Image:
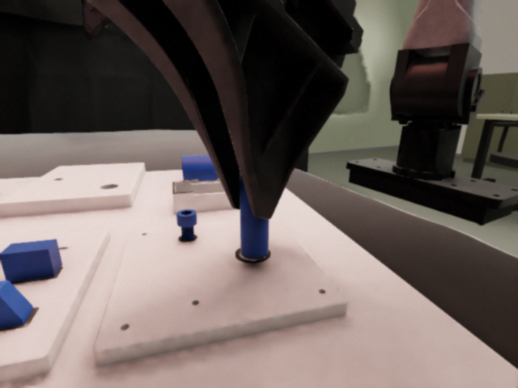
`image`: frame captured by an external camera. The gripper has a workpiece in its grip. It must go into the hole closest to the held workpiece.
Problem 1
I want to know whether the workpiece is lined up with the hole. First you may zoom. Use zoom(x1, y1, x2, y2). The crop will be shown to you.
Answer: zoom(200, 210, 300, 310)
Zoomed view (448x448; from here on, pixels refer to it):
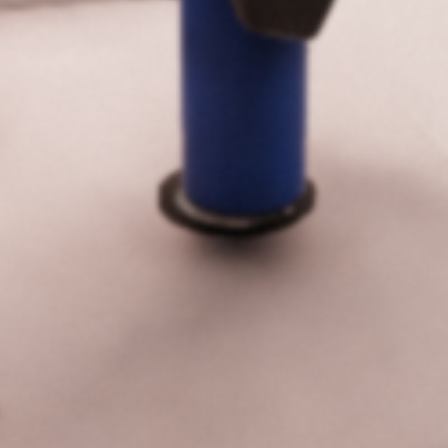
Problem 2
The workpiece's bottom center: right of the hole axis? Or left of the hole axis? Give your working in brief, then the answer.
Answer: Bottom at (243, 190), hole at (237, 193)
Gap along the axis ≈ 4.9 mm
Pushed straight in, it lands at (243, 223)
Its miss has a component of 6.8 px right
Scale that way ≈ 7.41 px/mm
Offset = 6.8 / 7.41 = 0.9 mm
Final answer: Right
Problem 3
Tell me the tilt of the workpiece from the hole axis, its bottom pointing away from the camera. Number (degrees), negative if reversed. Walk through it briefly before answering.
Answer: If it were straight, the workpiece would be seen about 61° from end-on
It's seen about 61° from end-on
Its upper end leans 61 - 61 = 0°
Final answer: 0
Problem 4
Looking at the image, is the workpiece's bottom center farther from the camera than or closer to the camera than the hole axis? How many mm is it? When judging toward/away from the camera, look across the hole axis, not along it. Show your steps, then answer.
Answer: Bottom at (243, 190), hole at (237, 193)
Gap along the axis ≈ 4.9 mm
Pushed straight in, it lands at (243, 223)
Its miss has a component of 29.5 px closer to the camera
Scale that way ≈ 3.81 px/mm
Offset = 29.5 / 3.81 = 7.7 mm
Final answer: 7.7 mm closer
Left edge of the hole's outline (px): (174, 193)
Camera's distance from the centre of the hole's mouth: 18.2 cm
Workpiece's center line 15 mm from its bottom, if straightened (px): (244, 86)
